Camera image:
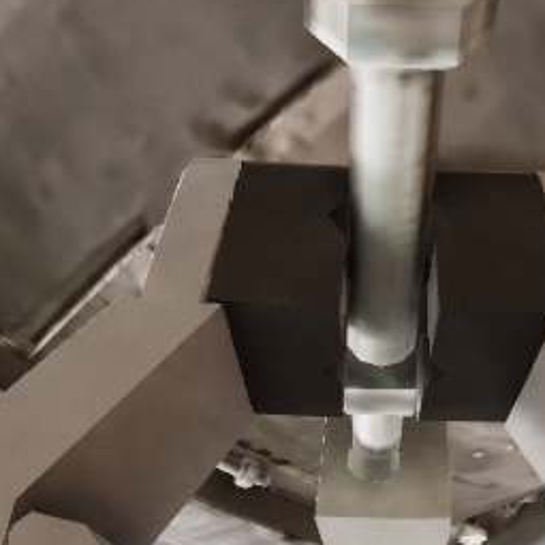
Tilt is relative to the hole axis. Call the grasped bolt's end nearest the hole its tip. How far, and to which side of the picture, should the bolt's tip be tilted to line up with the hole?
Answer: 4° to the right
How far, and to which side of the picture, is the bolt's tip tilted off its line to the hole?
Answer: 4° to the left
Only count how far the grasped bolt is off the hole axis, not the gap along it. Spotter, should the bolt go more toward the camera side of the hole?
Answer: Yes
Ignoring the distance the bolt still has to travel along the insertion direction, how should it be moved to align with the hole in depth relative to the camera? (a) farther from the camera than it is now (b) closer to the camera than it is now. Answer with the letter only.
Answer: b
